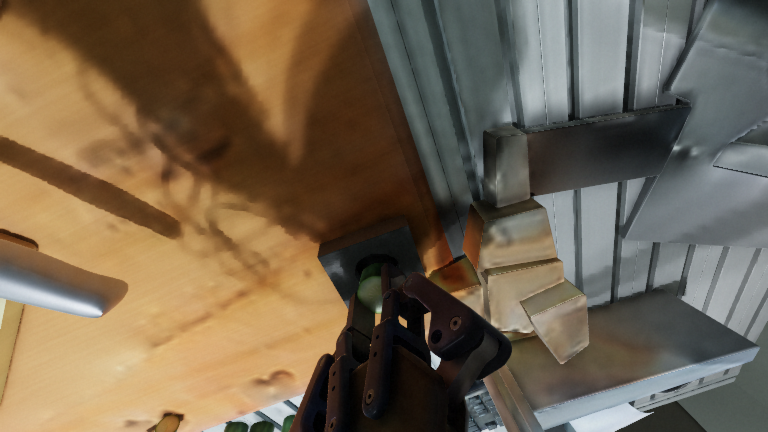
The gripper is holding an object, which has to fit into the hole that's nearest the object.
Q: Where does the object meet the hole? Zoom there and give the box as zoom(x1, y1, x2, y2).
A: zoom(330, 210, 430, 310)
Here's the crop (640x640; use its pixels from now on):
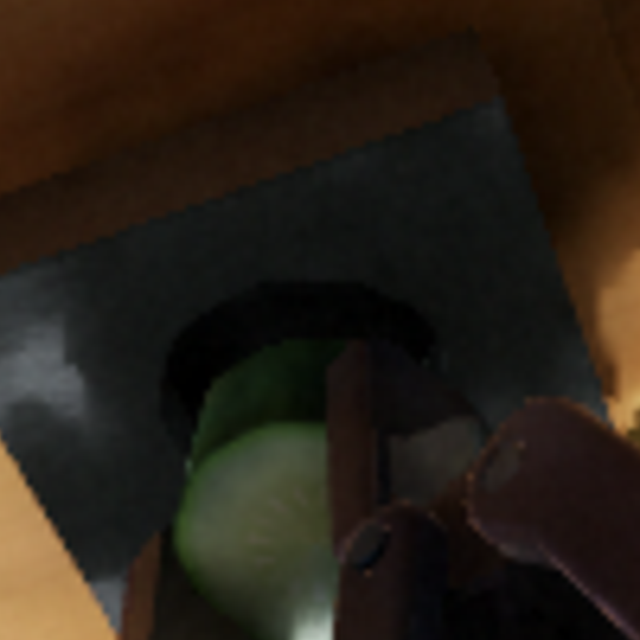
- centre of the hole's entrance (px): (303, 395)
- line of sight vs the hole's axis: 40 degrees
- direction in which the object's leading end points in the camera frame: [0.05, -0.30, 0.95]
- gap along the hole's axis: 6.7 mm
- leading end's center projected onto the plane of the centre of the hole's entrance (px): (319, 422)
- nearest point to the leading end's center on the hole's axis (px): (308, 427)
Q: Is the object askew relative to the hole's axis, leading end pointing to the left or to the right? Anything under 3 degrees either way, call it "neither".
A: right
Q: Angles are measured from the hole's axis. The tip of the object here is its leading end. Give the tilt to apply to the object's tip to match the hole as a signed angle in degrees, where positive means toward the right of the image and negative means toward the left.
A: -8°
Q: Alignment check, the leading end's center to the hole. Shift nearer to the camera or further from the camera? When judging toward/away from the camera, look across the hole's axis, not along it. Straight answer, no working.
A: nearer
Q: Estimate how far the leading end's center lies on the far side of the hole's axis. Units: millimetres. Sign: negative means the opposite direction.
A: 5.2
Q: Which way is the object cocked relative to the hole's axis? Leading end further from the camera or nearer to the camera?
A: further
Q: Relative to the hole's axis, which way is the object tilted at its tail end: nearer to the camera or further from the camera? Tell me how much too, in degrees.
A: nearer, 11 degrees
